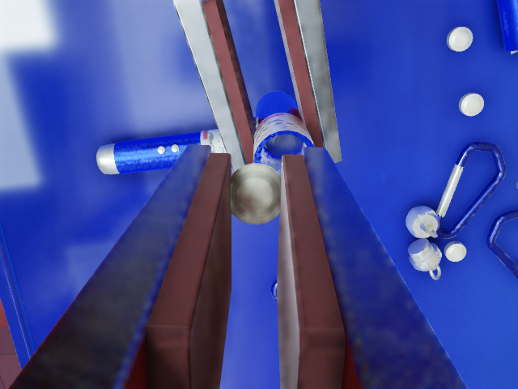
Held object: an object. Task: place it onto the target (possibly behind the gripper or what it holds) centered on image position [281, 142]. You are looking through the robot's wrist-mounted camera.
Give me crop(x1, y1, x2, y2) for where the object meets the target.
crop(160, 70, 330, 240)
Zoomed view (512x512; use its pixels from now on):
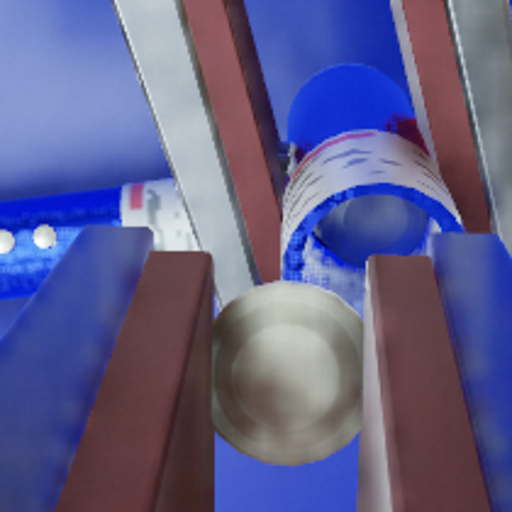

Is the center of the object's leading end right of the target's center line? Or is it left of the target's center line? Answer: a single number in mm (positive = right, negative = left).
-5.1

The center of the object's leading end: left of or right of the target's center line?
Left

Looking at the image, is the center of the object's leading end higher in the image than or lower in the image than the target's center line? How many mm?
3.0 mm higher

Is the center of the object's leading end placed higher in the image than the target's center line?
Yes

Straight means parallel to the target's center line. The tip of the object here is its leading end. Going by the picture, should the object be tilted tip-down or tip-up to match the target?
tip-up

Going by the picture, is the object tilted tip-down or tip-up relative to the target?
tip-down
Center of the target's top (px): (366, 218)
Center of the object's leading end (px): (288, 369)
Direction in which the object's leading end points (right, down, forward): [0.02, -0.11, 0.99]

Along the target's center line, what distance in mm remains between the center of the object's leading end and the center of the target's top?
Hard to tell from nearly end-on: probably 33 to 46 mm. A look from the side would settle it.
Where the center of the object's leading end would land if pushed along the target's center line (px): (302, 181)
